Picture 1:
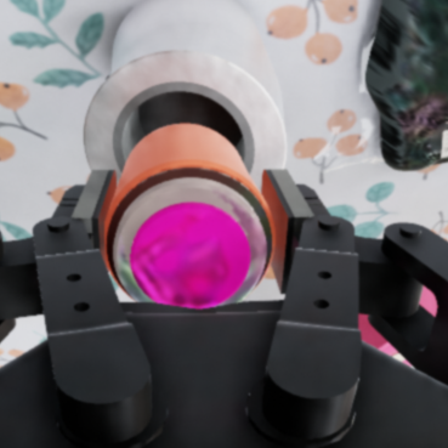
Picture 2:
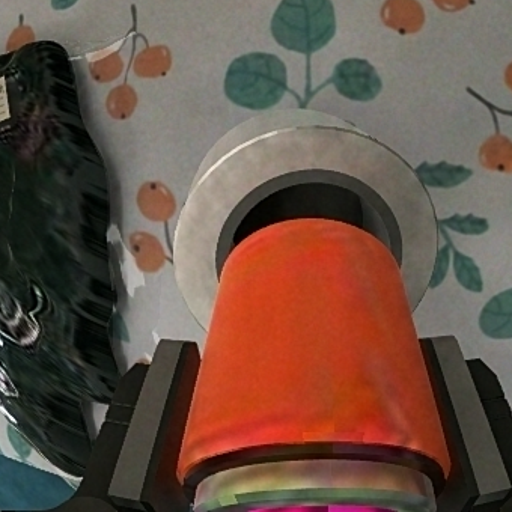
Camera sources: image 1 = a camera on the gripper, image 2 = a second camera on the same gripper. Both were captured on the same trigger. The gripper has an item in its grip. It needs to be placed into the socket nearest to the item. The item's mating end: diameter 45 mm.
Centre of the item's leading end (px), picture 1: [184, 185]
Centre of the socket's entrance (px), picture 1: [182, 150]
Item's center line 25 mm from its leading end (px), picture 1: [186, 211]
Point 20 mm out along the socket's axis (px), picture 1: [175, 176]
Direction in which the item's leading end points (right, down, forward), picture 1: [0.01, -0.18, 0.98]
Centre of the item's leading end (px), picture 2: [311, 291]
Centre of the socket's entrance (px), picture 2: [311, 263]
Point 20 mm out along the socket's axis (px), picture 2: [324, 298]
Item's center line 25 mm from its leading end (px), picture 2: [313, 375]
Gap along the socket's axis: 20.9 mm
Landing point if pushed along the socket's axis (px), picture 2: [299, 255]
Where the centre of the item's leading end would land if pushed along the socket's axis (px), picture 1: [191, 157]

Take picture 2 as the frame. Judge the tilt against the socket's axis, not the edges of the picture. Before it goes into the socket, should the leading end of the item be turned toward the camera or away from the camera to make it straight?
away

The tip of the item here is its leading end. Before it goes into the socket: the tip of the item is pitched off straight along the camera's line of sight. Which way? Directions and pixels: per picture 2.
Toward the lens

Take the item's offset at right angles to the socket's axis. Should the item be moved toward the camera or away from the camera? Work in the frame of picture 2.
away from the camera

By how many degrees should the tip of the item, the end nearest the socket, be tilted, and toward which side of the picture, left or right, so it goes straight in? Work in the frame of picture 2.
11.2° to the left

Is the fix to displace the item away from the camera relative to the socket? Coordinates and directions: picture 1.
No

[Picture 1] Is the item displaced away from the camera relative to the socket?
Yes

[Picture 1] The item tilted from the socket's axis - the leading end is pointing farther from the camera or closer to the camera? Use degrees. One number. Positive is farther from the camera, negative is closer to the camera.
15.3

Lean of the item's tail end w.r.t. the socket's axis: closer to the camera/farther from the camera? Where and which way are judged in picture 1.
Closer

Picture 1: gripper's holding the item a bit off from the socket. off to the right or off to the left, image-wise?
to the right

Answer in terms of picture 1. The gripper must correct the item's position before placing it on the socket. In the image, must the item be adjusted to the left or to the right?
To the left

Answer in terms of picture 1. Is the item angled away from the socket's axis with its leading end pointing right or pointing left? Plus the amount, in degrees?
4.6 degrees left

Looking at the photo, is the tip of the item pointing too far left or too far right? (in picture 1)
It's pointing too far left.
